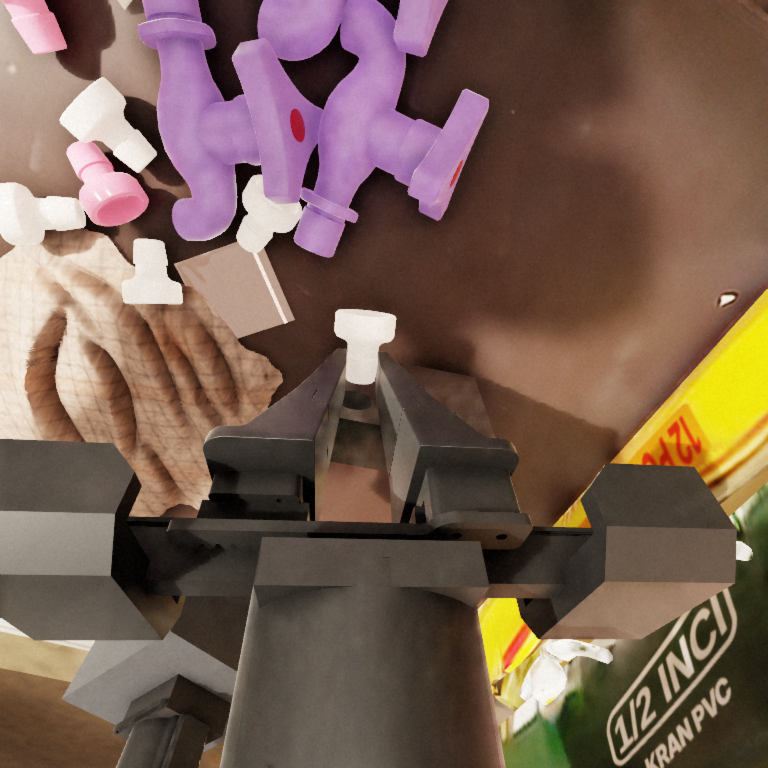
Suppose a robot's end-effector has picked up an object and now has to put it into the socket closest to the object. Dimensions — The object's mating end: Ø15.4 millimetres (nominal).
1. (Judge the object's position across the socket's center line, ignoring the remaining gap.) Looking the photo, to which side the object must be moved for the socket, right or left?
Left

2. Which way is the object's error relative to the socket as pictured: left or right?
Right

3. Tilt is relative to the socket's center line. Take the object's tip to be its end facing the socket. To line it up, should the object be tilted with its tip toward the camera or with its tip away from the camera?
Tilt it 10° with its tip away from the camera.

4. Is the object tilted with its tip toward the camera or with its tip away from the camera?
It's tilted 10° with its tip toward the camera.

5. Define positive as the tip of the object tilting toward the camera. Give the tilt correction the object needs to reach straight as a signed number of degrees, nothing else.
-10

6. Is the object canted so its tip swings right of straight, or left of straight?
Right
